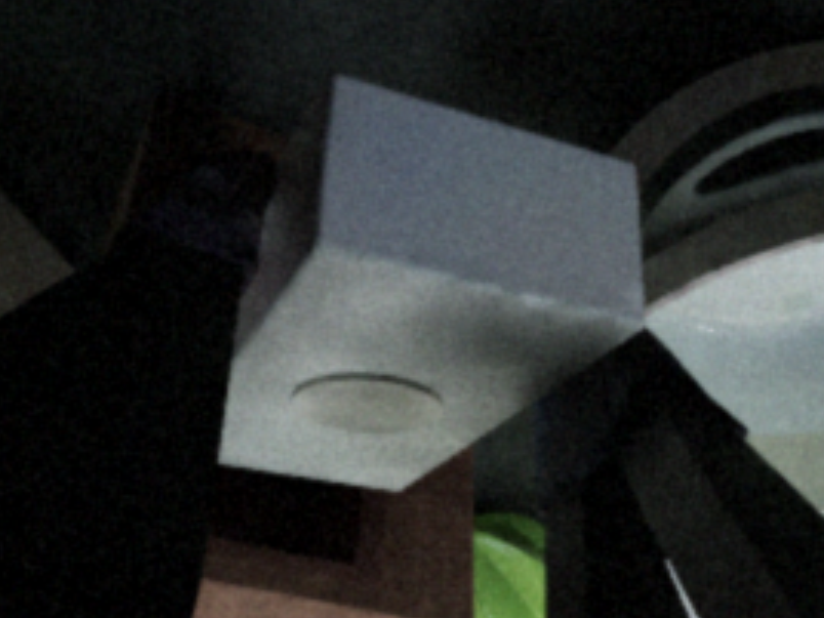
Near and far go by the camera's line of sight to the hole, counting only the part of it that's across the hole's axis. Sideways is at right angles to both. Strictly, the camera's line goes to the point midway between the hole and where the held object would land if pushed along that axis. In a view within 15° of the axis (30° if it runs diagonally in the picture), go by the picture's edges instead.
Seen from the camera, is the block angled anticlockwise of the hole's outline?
Yes
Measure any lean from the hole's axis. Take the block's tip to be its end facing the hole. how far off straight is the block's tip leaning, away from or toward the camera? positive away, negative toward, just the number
+12°
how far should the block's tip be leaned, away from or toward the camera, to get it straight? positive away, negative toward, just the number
-12°
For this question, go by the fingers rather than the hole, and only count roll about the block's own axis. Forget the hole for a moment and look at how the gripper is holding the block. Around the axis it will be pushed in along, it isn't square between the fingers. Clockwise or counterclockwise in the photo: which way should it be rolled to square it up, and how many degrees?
clockwise, 7 degrees
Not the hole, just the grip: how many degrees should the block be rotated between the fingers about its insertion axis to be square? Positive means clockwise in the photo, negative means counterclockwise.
7°
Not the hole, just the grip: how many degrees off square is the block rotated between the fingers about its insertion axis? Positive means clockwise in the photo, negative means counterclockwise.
-7°
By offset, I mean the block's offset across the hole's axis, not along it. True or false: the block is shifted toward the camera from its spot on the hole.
False
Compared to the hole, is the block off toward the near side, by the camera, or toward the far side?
Toward the far side, 3.7 mm.
